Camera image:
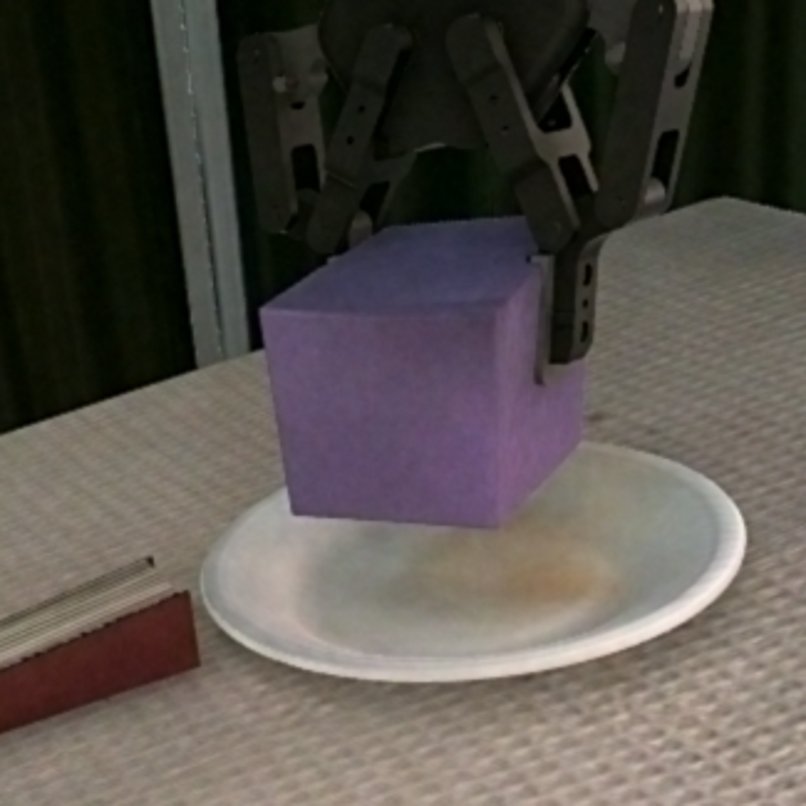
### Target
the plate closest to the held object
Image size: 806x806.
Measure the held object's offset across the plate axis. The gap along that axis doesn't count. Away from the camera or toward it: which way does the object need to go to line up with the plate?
away

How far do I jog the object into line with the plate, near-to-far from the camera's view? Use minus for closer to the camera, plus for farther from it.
+10 mm

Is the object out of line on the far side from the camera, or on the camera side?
On the camera side, 10 mm.

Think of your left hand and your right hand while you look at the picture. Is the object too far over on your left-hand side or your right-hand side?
It's too far over on the left-hand side.

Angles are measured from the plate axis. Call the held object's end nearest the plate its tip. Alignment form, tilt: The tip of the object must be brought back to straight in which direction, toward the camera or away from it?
The tip must be brought back 2.5° toward the camera.

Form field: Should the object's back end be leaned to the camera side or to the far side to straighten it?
The back end should be leaned 2.5° to the far side.

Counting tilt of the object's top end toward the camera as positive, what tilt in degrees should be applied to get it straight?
-2.5°

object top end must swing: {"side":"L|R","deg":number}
{"side":"R","deg":2.0}

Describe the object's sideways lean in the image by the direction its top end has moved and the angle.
Left, 2.0°

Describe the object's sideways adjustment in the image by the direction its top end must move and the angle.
Right, 2.0°
